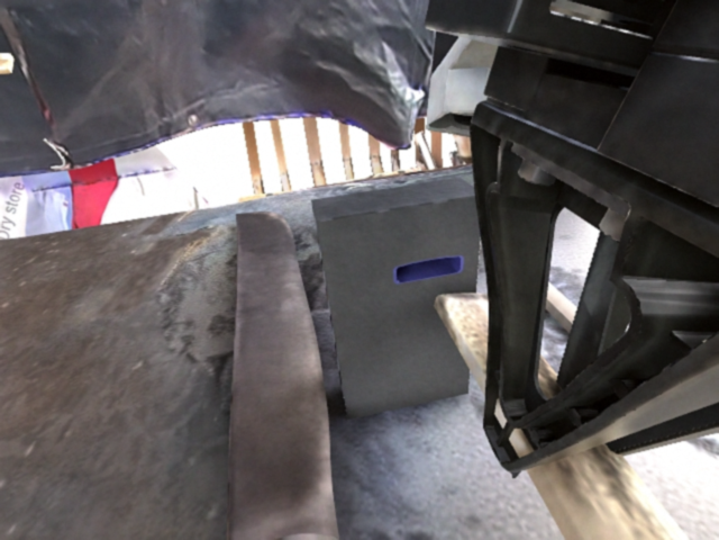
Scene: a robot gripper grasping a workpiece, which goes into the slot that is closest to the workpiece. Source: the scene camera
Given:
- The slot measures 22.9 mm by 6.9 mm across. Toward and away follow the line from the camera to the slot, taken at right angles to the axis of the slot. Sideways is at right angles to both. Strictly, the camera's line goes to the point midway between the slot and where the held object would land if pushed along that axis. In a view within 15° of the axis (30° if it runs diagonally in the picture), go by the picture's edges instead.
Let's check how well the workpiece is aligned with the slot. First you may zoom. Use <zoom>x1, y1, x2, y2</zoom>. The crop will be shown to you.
<zoom>270, 140, 670, 540</zoom>
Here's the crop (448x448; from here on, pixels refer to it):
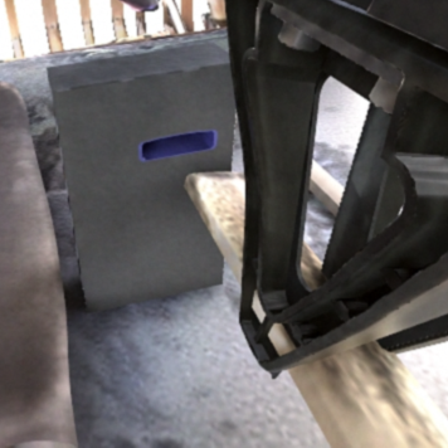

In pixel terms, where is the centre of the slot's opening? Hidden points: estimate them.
[178, 144]

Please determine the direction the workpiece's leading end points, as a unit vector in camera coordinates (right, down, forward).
[-0.18, -0.53, 0.83]

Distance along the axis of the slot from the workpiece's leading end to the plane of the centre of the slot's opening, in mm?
5 mm

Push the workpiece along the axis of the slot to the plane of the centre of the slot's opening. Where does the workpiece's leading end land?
[211, 171]

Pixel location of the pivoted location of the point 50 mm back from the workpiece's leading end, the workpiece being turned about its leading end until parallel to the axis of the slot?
[314, 308]

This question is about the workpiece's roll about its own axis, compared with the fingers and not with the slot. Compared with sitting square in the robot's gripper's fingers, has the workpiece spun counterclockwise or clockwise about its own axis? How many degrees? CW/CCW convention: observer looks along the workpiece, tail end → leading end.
Counterclockwise, 3 degrees

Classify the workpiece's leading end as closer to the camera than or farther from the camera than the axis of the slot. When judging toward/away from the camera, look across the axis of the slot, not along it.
Farther

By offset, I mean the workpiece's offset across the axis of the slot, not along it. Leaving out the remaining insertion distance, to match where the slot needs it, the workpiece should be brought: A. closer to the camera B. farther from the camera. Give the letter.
A

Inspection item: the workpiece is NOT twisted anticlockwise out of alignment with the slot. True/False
True

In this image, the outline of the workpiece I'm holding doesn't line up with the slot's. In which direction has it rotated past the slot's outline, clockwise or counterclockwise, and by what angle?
Clockwise, 12°.

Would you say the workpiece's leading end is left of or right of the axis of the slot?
Right

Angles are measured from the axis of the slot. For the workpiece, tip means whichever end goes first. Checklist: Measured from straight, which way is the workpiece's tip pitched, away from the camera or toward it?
The tip is pitched 2° toward the camera.

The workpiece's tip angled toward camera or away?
toward
